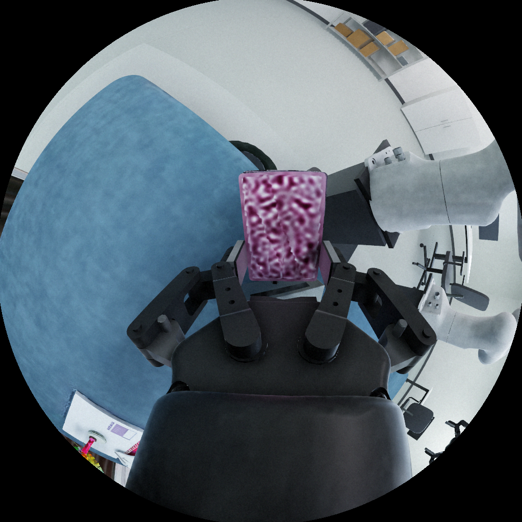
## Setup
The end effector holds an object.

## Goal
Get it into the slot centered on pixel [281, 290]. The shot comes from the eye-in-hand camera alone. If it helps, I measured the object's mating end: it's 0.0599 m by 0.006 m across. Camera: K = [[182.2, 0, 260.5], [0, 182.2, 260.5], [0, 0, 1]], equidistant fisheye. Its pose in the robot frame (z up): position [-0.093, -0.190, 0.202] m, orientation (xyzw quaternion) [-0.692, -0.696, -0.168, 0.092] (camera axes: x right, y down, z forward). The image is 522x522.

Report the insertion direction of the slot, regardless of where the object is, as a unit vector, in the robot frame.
[0.94, 0.12, -0.33]
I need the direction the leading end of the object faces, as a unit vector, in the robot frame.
[0.90, 0.22, -0.38]
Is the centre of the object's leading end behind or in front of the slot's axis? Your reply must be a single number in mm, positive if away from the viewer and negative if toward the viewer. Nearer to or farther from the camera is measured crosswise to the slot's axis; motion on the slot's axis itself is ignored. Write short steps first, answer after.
Leading end at (283, 279), slot at (281, 290)
Gap along the axis ≈ 16.0 mm
Pushed straight in, it lands at (281, 293)
Its miss has a component of 3.4 px toward the viewer
Scale that way ≈ 0.62 px/mm
Offset = 3.4 / 0.62 = 5.5 mm
Final answer: -5.5
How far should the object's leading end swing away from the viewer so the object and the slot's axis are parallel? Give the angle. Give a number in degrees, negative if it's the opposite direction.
-6
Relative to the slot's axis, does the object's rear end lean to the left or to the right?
left
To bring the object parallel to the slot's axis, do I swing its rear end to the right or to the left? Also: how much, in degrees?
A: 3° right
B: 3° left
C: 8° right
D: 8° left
A
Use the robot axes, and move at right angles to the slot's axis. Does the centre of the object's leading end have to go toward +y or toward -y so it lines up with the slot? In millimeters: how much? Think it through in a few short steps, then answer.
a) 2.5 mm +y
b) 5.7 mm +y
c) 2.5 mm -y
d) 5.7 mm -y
Move to the right ≈ -0.1 mm, along [0.06, 0.87, 0.49]
Move away from the viewer ≈ 5.5 mm, along [-0.34, 0.47, -0.81]
y: -0.1 × 0.87 + 5.5 × 0.47 = 2.5 mm
Final answer: a
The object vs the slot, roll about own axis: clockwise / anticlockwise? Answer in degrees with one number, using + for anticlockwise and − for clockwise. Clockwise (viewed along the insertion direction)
-28
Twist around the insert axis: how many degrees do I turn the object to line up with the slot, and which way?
28°, counterclockwise
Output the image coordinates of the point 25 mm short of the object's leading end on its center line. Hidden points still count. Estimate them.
(283, 254)
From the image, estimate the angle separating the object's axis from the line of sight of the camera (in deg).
52°
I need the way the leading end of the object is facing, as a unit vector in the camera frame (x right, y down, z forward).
[0.05, 0.85, 0.53]
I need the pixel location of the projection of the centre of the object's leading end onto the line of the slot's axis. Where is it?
(283, 276)
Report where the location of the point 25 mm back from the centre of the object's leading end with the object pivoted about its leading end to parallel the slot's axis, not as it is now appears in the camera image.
(285, 253)
